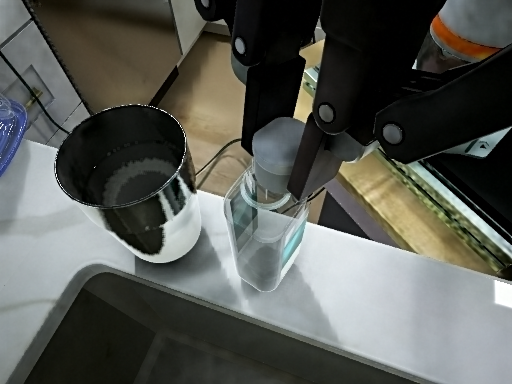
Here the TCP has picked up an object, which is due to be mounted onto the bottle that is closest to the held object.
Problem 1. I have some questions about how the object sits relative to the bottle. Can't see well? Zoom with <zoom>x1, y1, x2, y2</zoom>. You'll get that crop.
<zoom>220, 100, 340, 220</zoom>
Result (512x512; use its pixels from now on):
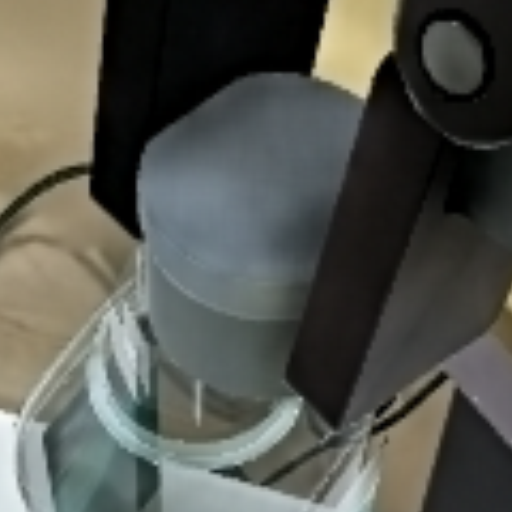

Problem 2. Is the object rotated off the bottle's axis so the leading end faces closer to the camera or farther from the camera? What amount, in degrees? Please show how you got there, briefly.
Leading end at x=265, y=297
10 mm back along its center line: x=269, y=234
If it were straight, that would be at x=271, y=233
The difference has a component of 1.4 px closer to the camera
At about 8.79 px/mm, that's 1.4 / 8.79 = 0.2 mm
Its top leans asin(0.2 / 10) = 1° that way, so its leading end points farther from the camera
Final answer: 1° farther

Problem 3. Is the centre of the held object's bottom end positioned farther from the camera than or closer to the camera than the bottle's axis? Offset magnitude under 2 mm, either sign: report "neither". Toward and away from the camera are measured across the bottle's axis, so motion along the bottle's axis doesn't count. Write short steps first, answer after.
Leading end at x=265, y=297, bottle at x=198, y=295
Gap along the axis ≈ 6.2 mm
Pushed straight on, it lands at x=262, y=333
Its miss has a component of 34.9 px closer to the camera
Scale that way ≈ 8.18 px/mm
Offset = 34.9 / 8.18 = 4.3 mm
Final answer: closer

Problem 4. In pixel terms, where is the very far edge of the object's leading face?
x=268, y=202

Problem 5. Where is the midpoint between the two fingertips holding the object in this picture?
x=287, y=261

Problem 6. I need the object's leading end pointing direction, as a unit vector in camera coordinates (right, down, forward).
[0.03, 0.51, 0.86]

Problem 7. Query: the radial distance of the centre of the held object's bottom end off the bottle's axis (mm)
7.8

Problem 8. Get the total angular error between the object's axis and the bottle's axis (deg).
1
